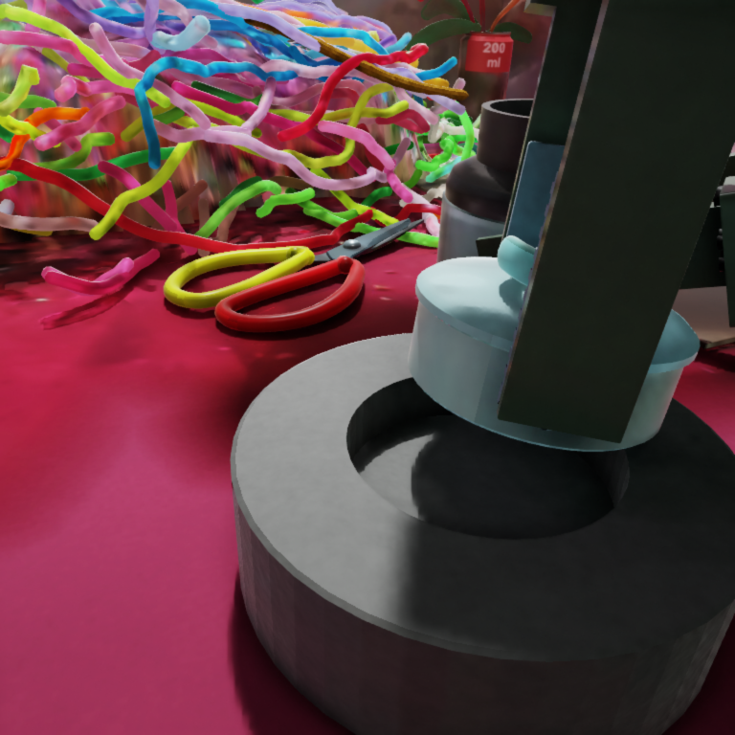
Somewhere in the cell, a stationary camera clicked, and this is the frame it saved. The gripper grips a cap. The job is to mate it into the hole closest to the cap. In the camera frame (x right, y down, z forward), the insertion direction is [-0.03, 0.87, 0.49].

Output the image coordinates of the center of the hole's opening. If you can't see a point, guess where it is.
x=484, y=440
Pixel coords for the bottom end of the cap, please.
x=530, y=384
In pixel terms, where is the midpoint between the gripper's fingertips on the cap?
x=540, y=350
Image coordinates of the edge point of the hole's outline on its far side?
x=497, y=374
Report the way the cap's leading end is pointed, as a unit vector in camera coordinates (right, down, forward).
[-0.15, 0.90, 0.42]
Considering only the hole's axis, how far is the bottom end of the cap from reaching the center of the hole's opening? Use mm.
6.9 mm
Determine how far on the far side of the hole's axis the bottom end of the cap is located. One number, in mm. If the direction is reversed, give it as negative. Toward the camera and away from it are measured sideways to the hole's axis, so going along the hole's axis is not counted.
18.1
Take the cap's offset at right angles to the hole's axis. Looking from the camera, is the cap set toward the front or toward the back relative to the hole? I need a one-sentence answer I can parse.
It is set toward the back.
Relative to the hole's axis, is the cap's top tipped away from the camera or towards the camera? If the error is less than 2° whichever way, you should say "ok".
Away
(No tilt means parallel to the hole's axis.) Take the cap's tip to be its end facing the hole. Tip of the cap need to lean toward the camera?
No
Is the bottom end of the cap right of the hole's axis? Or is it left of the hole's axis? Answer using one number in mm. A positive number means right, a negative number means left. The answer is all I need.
8.8
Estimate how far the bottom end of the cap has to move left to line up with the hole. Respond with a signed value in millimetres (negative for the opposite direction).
8.8
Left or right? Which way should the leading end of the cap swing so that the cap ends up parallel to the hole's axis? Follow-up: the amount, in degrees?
Right, 5°
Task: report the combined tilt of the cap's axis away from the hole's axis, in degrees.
8°
